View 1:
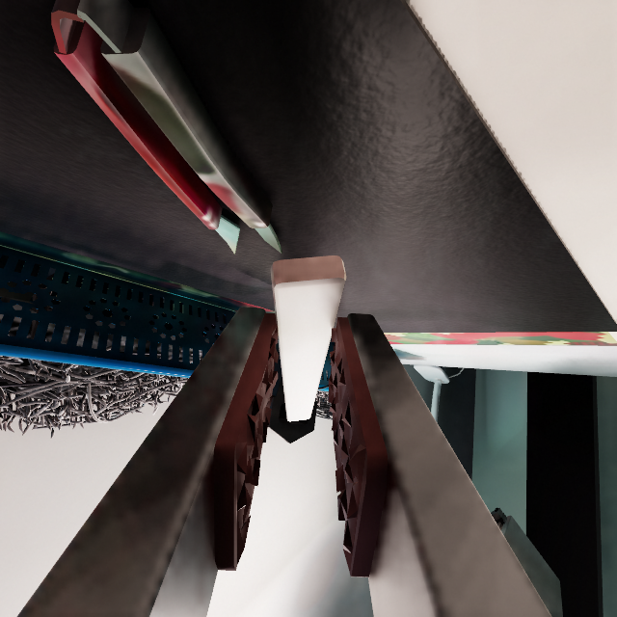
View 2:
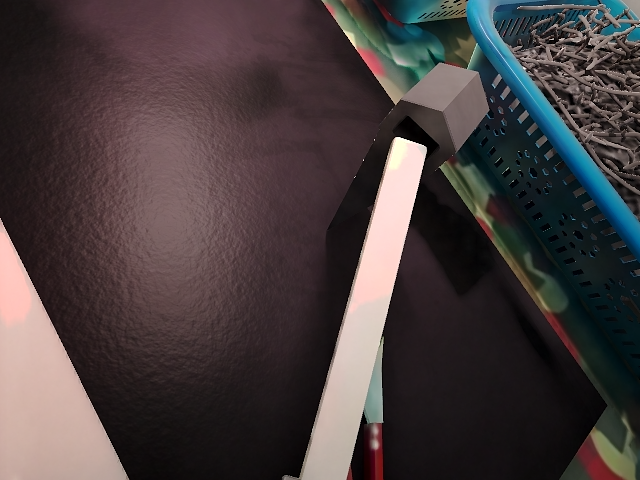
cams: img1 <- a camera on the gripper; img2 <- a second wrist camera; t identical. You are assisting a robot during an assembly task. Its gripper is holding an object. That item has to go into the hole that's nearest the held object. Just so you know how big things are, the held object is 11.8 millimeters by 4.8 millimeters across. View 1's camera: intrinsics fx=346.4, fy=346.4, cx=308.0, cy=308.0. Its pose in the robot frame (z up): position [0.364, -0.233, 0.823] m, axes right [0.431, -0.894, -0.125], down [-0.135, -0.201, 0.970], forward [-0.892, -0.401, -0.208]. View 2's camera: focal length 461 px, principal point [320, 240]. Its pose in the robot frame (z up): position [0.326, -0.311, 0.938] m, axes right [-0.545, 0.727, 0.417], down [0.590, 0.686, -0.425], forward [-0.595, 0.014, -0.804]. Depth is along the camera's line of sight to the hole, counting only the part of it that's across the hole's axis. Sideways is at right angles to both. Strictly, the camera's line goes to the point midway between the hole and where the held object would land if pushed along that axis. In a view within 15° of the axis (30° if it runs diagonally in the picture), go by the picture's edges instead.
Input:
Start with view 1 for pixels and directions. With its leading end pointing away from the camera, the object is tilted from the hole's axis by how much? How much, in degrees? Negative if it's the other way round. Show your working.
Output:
Leading end at [298, 415]
50 mm back along its center line: [300, 393]
If it were straight, that would be at [352, 434]
The difference has a component of 53.9 px closer to the camera
At about 2.34 px/mm, that's 53.9 / 2.34 = 23.0 mm
Its back end leans asin(23.0 / 50) = 27° that way, so its leading end points farther from the camera
So: 27
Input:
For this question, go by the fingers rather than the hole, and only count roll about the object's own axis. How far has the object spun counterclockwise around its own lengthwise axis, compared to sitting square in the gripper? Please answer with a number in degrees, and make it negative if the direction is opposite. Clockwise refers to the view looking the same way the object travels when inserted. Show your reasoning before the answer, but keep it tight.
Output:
Across its leading end, its midline runs from [286, 417] to [310, 414]
Square in the fingers, that would run from [286, 415] to [310, 416]
So it's rolled about 10° counterclockwise
So: 10
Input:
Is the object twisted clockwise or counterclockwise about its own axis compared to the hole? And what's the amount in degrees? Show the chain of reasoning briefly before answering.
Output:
Across its leading end, its midline runs from [286, 417] to [310, 414]
Matched to the hole, that would run from [286, 415] to [310, 416]
So it's rolled about 11° counterclockwise
So: 11 deg counterclockwise
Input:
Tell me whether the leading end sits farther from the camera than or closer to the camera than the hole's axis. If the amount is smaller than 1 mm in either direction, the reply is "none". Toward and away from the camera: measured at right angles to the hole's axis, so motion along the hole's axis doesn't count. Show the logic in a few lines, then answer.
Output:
View 1: leading end at [298, 415], hole at [294, 414]
View 2: leading end at [409, 143], hole at [415, 138]
Let g be the gap along the axis, d the offset away from view 1's camera, and s the offset downward in view 1
s ≈ 0.1 mm
In view 1 it looks 2.2 mm out along the axis: 0.42 g + 0.91 d = 2.2
In view 2 it looks 2.4 mm out along the axis: 0.6 g - 0.19 d - 0.78 s = 2.4
Solving: g = 4.3 mm, d = 0.4 mm
So: none
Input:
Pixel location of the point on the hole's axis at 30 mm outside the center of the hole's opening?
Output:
[321, 423]
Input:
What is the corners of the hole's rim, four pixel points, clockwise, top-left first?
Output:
[280, 403], [309, 406], [307, 424], [278, 422]
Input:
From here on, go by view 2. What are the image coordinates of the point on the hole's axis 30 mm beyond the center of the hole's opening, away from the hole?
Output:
[373, 184]
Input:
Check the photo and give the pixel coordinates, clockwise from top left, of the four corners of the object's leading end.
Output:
[395, 134], [428, 145], [423, 152], [391, 141]
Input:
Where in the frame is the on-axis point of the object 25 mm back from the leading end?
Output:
[392, 209]
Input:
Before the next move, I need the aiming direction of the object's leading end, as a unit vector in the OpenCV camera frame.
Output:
[0.28, -0.91, 0.31]
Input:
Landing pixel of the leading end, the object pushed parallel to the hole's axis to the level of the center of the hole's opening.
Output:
[415, 137]
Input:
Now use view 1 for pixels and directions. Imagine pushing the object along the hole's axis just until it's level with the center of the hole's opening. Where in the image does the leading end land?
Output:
[295, 414]
